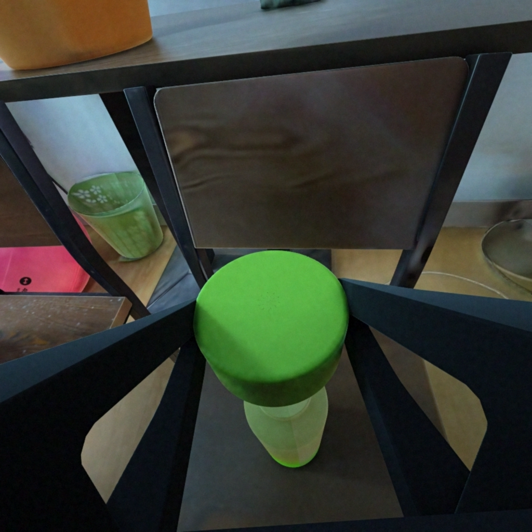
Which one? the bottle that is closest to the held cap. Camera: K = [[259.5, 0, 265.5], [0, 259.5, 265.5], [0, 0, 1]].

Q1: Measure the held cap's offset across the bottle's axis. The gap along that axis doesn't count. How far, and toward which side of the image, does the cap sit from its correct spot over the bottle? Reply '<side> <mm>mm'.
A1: right 3.1mm
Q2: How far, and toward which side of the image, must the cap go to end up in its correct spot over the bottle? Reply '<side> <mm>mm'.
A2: left 3.1mm
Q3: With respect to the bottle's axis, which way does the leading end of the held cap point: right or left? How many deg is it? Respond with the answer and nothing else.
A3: 0°
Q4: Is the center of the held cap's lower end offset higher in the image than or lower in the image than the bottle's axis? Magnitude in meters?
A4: 0.0139 m lower
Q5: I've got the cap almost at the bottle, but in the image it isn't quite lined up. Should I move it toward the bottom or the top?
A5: top
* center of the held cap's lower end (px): [274, 336]
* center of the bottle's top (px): [282, 384]
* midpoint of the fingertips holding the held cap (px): [270, 304]
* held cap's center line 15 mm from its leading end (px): [270, 313]
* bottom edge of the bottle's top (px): [283, 418]
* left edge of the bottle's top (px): [253, 385]
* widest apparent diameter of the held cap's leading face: 132 px
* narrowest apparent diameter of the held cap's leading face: 122 px
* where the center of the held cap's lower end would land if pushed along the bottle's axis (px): [287, 406]
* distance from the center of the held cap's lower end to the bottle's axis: 0.0142 m
